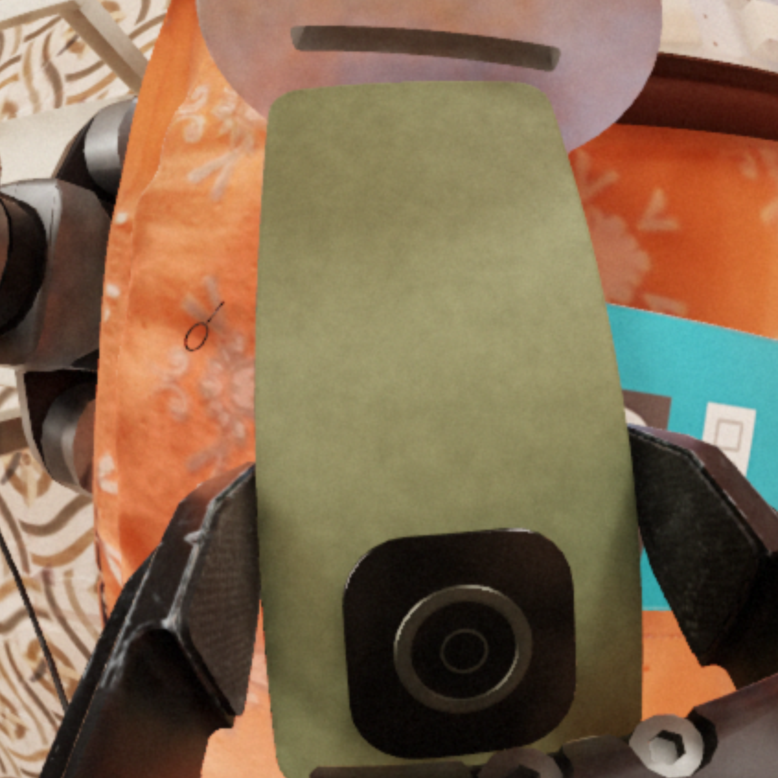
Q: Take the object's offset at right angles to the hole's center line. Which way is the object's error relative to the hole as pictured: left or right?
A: Left
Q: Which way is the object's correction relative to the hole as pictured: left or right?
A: Right
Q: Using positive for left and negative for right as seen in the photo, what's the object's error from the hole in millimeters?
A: +2 mm
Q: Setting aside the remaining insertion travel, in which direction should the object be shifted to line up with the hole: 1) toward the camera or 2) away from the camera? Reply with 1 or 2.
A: 1
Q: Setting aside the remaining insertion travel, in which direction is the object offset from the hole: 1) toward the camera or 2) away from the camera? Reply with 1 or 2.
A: 2
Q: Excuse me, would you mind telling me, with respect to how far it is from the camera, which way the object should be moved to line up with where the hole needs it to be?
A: Nearer the camera
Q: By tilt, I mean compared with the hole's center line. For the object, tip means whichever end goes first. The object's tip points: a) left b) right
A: a
